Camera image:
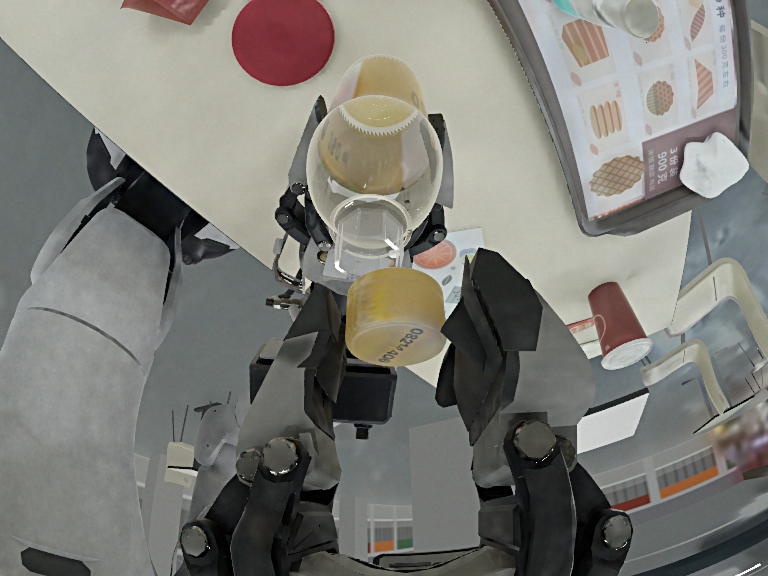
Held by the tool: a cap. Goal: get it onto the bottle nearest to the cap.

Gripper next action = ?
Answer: Move the cap 8.6 mm left and 1.1 mm towards the camera. Then push it straight on.
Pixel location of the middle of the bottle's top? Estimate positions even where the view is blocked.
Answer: (368, 261)
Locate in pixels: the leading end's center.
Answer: (395, 297)
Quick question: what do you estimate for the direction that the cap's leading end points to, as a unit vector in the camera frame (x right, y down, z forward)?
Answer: [0.00, -0.79, 0.61]
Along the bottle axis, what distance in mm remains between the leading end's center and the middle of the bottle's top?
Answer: 14.0 mm
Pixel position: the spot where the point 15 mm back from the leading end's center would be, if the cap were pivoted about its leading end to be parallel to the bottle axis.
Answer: (396, 340)
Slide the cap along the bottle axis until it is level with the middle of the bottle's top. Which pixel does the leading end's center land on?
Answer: (394, 263)
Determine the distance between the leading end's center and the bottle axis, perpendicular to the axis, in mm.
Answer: 8.7 mm
